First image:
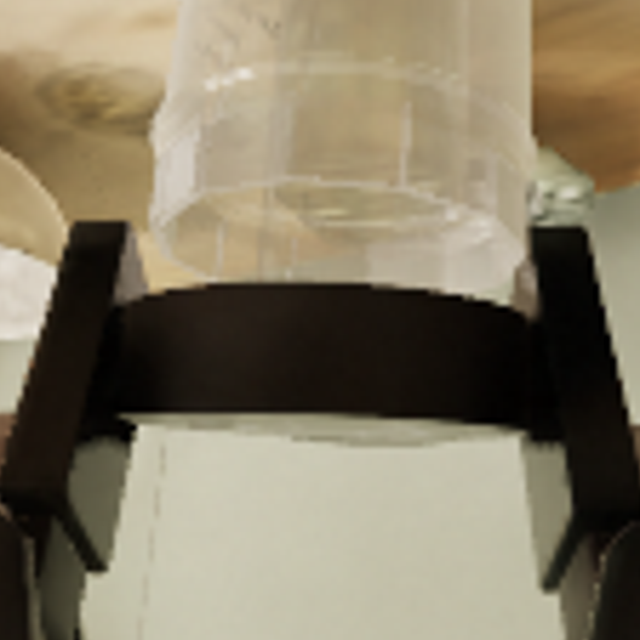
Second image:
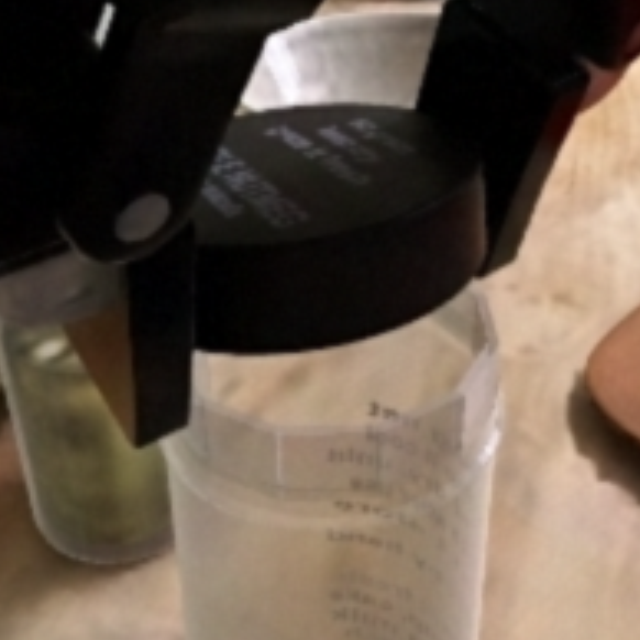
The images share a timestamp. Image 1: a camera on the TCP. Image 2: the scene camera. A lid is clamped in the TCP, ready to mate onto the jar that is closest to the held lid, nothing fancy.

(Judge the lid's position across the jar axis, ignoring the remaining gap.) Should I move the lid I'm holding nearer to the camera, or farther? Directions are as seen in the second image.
I should move it nearer.
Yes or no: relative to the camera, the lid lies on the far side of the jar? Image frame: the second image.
Yes
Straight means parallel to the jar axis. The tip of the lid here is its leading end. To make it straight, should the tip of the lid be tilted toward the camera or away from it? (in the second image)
The tip should be tilted 5.1° away from the camera.
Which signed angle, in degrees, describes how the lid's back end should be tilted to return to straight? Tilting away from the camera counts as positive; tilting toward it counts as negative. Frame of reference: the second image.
-5.1°
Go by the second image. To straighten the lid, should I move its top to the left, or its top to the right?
Top to the right
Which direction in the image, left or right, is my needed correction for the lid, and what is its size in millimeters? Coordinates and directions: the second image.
Right, 3.8 mm
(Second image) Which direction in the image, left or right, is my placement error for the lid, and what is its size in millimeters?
Left, 3.8 mm
